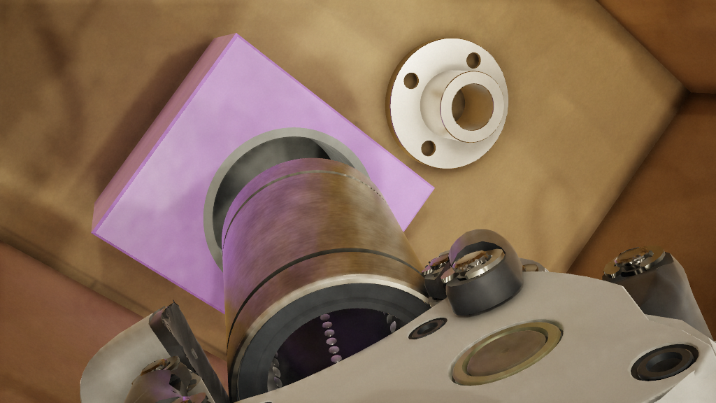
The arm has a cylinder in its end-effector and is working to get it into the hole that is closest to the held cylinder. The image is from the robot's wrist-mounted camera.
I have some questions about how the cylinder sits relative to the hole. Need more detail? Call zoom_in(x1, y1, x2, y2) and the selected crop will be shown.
zoom_in(160, 53, 510, 403)
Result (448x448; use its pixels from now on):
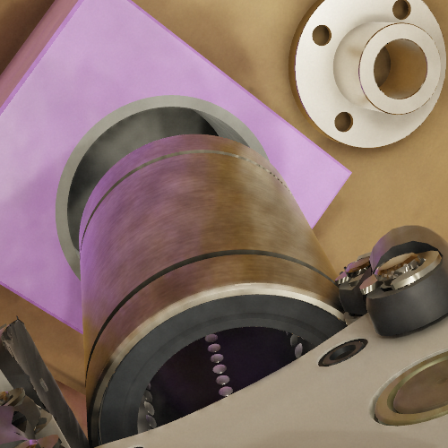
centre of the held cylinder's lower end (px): (190, 235)
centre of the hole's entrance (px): (170, 208)
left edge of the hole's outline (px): (67, 215)
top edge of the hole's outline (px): (168, 106)
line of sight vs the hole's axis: 17 degrees
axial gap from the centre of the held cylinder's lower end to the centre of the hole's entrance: 29.5 mm
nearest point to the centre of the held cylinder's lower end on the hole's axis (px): (199, 232)
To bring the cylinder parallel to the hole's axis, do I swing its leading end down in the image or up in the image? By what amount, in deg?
down, 13 degrees
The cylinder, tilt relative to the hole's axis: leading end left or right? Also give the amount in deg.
right, 7 degrees
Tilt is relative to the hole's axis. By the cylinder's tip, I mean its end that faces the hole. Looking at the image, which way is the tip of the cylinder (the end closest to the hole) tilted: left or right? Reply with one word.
right
